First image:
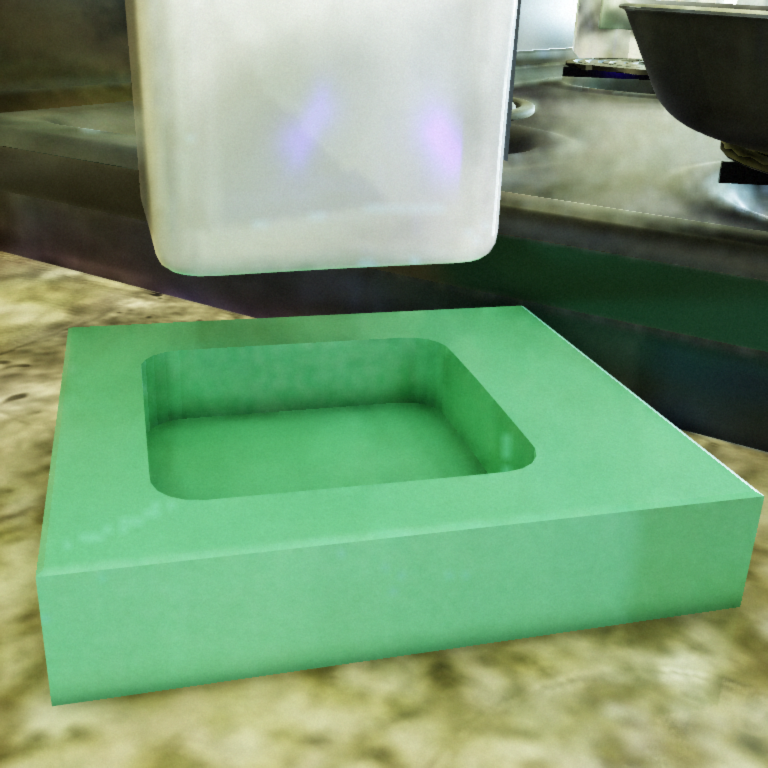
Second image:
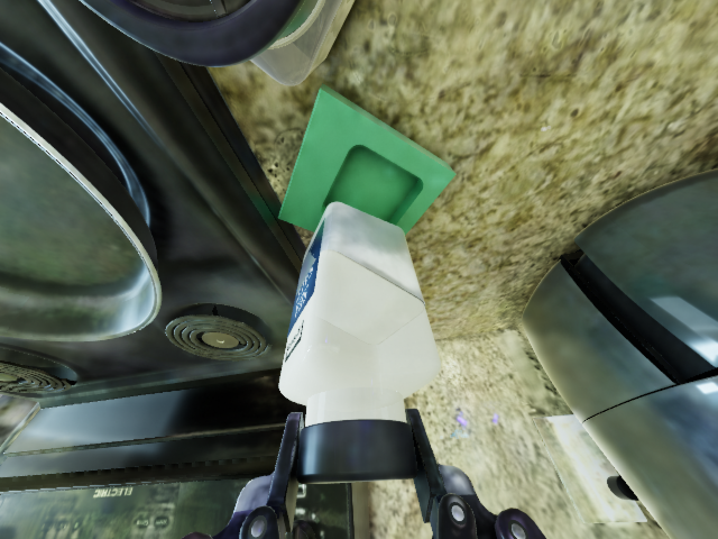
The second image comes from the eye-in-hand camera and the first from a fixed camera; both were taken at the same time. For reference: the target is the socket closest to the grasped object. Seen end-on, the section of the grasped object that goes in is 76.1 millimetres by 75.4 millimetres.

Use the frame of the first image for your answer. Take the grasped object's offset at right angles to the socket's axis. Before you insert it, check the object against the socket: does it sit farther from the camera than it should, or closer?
Farther
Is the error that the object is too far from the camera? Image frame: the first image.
Yes
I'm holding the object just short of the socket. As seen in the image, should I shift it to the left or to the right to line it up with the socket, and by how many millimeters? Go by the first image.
To the right, 4.3 mm
